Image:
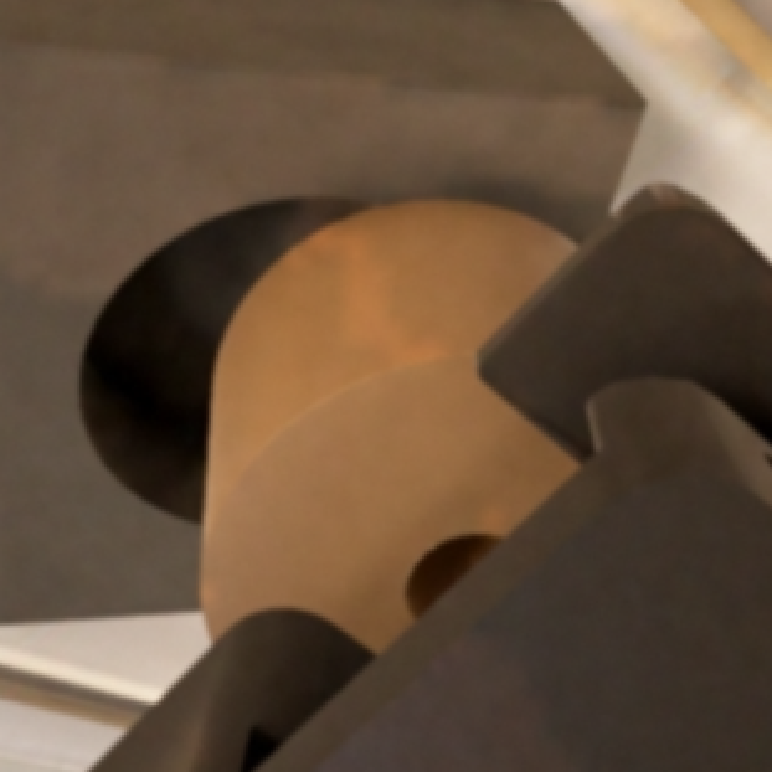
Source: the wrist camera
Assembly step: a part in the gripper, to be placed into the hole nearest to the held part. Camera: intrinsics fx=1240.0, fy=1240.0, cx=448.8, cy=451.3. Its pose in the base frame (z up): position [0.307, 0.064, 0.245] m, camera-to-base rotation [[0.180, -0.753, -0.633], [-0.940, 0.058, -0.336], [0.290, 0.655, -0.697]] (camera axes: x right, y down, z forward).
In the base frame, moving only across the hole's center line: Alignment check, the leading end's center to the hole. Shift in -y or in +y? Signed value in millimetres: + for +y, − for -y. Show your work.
Move right ≈ -19.1 mm, along [0.41, -0.91, 0.00]
Move away from the camera ≈ -2.5 mm, along [-0.91, -0.41, 0.00]
y: -19.1 × -0.91 + -2.5 × -0.41 = 18.4 mm
Final answer: 18.4
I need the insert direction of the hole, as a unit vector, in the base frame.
[0.00, 0.00, -1.00]
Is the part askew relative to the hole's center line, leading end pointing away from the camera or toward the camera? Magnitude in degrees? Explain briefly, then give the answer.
If it were straight, the part would be seen about 43° from end-on
It's seen about 31° from end-on
Its back end leans 43 - 31 = 12° toward the camera, so its leading end points away from the camera
Final answer: 12 degrees away
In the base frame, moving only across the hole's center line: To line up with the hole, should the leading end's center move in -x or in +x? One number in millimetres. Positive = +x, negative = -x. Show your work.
Move right ≈ -19.1 mm, along [0.41, -0.91, 0.00]
Move away from the camera ≈ -2.5 mm, along [-0.91, -0.41, 0.00]
x: -19.1 × 0.41 + -2.5 × -0.91 = -5.6 mm
Final answer: -5.6
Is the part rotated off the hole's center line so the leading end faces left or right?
Right
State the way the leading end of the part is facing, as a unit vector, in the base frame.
[-0.14, -0.19, -0.97]
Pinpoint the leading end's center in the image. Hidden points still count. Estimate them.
(429, 400)
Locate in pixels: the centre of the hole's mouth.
(296, 381)
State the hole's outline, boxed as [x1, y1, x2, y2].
[79, 197, 494, 531]
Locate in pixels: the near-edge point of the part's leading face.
(368, 207)
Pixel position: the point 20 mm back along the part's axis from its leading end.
(445, 469)
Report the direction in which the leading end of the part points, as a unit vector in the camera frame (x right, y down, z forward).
[-0.13, -0.54, 0.83]
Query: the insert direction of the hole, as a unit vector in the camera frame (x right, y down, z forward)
[-0.29, -0.66, 0.70]
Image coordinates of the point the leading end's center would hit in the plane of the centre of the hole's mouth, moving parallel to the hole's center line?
(408, 350)
